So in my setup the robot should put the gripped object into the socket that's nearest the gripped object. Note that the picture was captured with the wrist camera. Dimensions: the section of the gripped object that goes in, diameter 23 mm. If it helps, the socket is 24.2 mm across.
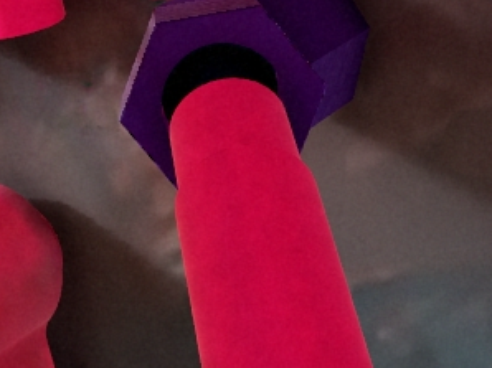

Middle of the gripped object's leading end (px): (227, 125)
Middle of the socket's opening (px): (223, 104)
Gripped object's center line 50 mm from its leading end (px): (268, 296)
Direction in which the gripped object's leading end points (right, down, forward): [-0.06, -0.58, 0.82]

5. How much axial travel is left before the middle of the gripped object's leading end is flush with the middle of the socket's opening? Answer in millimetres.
Can't tell exactly when looking along the axis: about 0 to 14 mm. A look from the side would settle it.
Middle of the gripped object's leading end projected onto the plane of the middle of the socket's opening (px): (225, 119)

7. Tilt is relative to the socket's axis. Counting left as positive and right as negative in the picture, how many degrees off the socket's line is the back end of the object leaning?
-5°

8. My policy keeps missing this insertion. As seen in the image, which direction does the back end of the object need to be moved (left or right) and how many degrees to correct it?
Left, 5 degrees

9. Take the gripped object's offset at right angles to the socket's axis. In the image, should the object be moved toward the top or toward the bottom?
Top

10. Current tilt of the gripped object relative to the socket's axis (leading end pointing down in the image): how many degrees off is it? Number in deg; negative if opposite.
-25

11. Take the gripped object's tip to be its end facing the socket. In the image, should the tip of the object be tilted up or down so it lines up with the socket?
down
